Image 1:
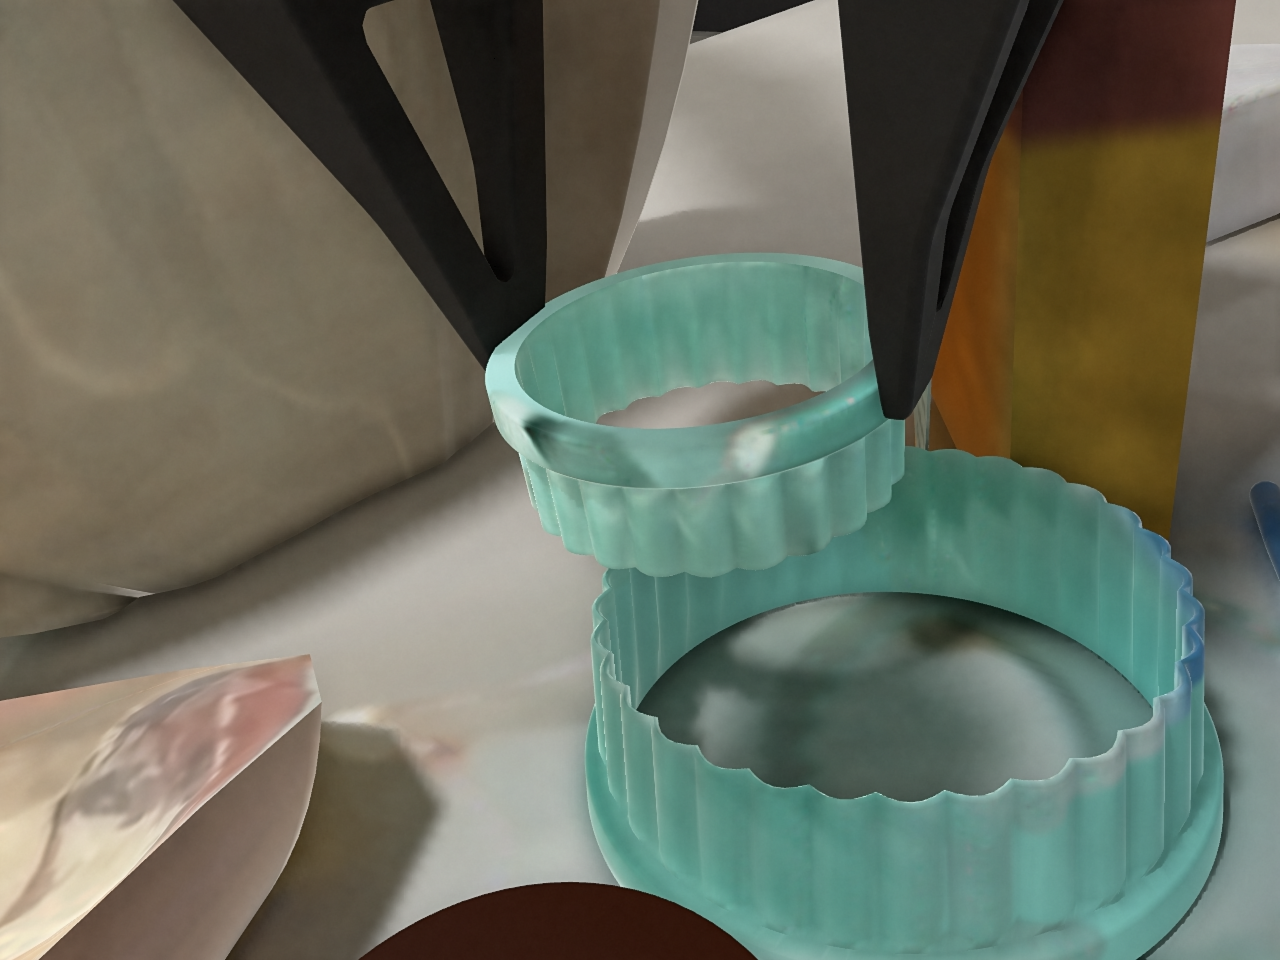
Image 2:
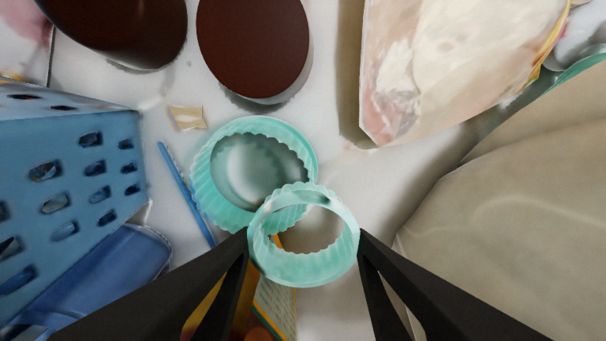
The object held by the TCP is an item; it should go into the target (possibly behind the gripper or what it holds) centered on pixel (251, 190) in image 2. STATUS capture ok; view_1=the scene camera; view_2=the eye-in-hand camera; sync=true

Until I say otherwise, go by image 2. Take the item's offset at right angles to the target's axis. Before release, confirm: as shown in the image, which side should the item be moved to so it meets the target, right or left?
Left
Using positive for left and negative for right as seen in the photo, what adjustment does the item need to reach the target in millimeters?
+38.6 mm
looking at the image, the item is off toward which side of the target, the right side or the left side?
the right side
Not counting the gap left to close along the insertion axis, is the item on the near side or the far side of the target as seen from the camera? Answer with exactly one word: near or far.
far
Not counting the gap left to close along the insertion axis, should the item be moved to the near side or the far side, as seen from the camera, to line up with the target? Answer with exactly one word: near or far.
near
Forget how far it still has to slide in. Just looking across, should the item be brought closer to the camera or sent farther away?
closer
